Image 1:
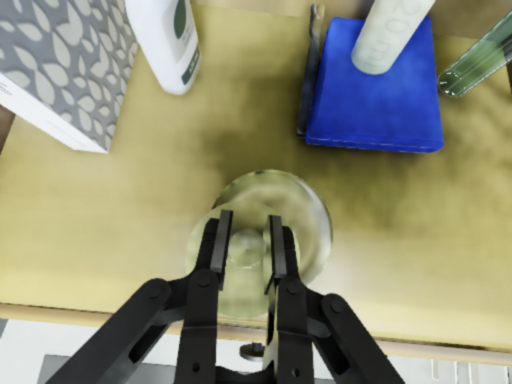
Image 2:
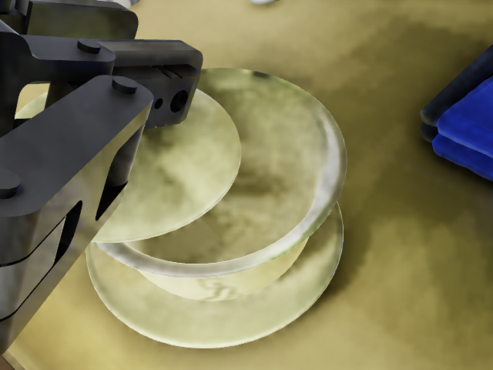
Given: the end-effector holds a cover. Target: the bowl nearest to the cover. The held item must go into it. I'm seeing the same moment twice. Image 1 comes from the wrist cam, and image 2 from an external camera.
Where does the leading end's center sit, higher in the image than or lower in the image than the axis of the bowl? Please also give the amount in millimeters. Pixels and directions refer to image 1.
lower, 17.4 mm
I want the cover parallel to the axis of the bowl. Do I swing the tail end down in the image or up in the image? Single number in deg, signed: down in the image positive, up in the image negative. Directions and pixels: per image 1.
7
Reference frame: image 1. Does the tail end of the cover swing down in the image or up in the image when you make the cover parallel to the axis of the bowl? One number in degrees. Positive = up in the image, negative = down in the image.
-7
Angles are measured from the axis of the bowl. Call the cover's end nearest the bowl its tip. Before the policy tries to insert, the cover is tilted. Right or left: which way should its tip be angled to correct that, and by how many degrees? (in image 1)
Right, 3 degrees
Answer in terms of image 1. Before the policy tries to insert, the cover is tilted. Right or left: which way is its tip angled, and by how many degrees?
Left, 3 degrees
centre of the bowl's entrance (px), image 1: [269, 229]
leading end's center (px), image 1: [244, 254]
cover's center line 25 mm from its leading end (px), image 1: [246, 248]
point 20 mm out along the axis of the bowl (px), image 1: [272, 226]
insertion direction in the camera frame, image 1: [-0.05, 0.25, 0.97]
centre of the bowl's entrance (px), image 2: [204, 156]
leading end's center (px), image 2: [121, 148]
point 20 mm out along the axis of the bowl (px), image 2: [196, 111]
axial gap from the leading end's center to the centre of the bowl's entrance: 9.2 mm
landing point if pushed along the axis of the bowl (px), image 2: [127, 168]
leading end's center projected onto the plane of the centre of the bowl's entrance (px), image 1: [244, 254]
